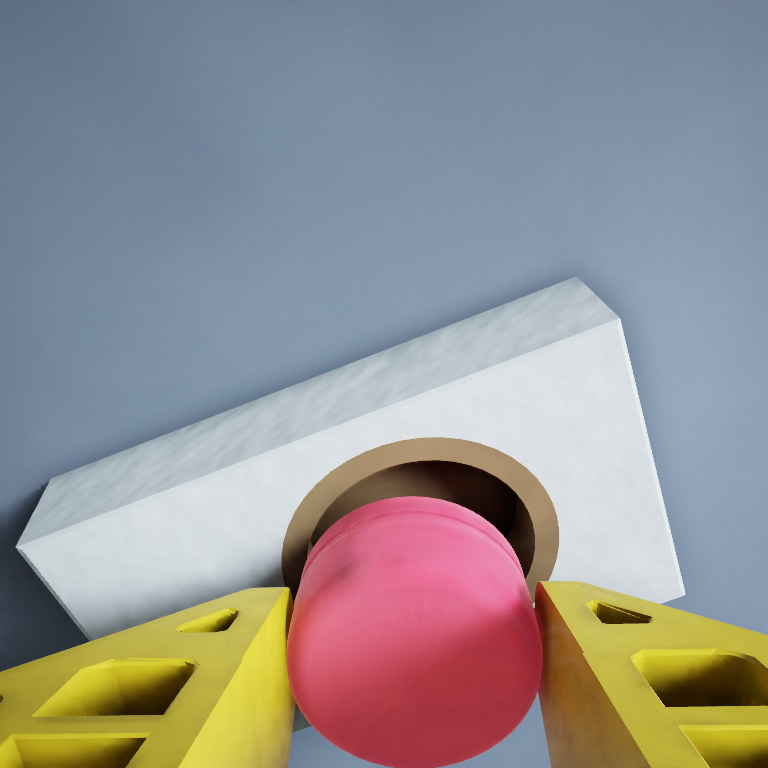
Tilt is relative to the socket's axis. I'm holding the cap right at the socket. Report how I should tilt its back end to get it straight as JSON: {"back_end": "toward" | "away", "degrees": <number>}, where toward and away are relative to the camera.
{"back_end": "away", "degrees": 8}
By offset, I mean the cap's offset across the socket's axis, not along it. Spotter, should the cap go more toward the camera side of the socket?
Yes
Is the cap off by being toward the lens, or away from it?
Away from the lens, 4 mm.
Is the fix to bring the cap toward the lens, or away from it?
Toward the lens, 4 mm.
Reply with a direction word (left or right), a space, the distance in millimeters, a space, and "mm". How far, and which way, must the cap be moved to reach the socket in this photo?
right 2 mm
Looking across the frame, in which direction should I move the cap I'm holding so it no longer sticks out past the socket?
To the right.
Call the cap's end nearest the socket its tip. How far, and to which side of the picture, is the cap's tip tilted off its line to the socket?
6° to the right
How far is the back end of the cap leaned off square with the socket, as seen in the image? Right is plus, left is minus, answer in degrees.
-6°
